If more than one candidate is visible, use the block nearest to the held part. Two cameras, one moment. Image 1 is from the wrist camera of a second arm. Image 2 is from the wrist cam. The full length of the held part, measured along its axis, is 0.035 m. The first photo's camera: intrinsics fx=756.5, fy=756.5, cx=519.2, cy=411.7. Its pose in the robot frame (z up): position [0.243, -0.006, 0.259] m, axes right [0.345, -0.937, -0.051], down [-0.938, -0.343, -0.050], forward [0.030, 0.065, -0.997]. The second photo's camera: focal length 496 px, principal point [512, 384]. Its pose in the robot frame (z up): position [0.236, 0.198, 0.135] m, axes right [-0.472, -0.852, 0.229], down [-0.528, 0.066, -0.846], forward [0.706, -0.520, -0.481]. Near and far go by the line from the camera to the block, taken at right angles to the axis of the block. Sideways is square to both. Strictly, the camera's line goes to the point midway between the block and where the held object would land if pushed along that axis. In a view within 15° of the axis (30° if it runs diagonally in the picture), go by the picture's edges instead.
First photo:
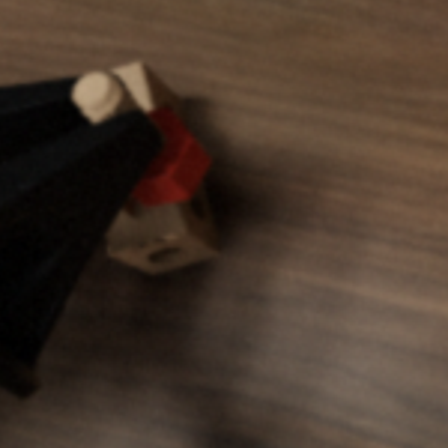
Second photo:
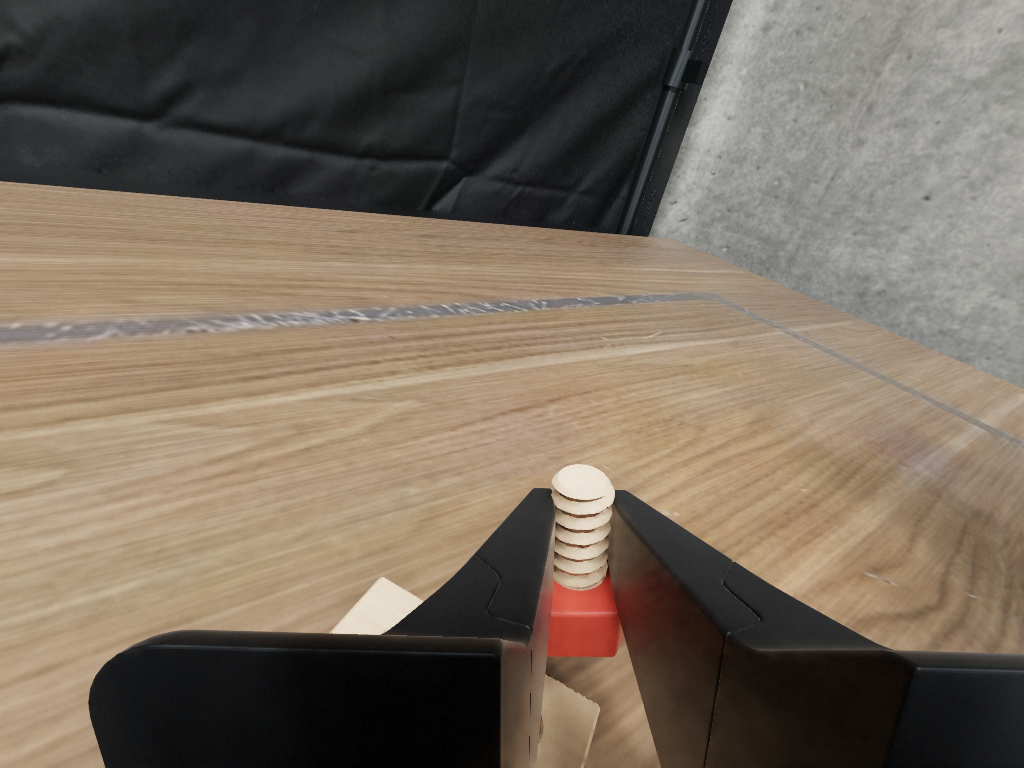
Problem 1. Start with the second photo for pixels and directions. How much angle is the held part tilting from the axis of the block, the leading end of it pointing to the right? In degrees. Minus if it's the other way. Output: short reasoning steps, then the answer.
Leading end at [574, 610]
30 mm back along its center line: [582, 499]
If it were straight, that would be at [619, 513]
The difference has a component of 39.0 px to the left
At about 5.25 px/mm, that's 39.0 / 5.25 = 7.4 mm
Its back end leans asin(7.4 / 30) = 14° that way, so its leading end points to the right
So: 14

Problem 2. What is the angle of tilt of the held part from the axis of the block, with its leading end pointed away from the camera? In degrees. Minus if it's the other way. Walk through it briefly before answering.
If it were straight, the held part would be seen about 41° from end-on
It's seen about 43° from end-on
Its back end leans 43 - 41 = 2° further from the camera, so its leading end points nearer to the camera
So: -2

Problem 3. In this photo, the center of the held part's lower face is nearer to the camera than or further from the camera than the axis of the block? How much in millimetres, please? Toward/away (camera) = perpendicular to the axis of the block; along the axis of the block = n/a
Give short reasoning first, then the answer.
The second photo: leading end at [574, 610], block at [456, 683]
The first photo: leading end at [169, 170], block at [124, 157]
Let g be the gap along the axis, d the offset away from the second photo's camera, and s the offset to the right in the second photo
s ≈ 17.6 mm
In the second photo it looks 20.8 mm out along the axis: 0.5 g + 0.86 d - 0.12 s = 20.8
In the first photo it looks -11.1 mm out along the axis: 0.59 g - 0.47 d - 0.66 s = -11.1
Solving: g = 15.1 mm, d = 17.9 mm
So: further, 17.9 mm
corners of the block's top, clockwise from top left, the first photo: [63, 83], [140, 59], [187, 233], [108, 257]
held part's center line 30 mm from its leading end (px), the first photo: [105, 102]
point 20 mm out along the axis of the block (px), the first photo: [86, 131]
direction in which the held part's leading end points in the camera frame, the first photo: [0.11, 0.29, 0.95]
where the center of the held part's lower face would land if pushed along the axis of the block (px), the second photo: [555, 650]
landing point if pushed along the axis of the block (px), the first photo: [193, 187]

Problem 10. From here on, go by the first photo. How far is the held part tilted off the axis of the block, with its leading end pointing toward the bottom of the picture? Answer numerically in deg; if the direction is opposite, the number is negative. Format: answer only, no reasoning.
9

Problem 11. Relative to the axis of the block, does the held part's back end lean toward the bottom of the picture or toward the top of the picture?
up
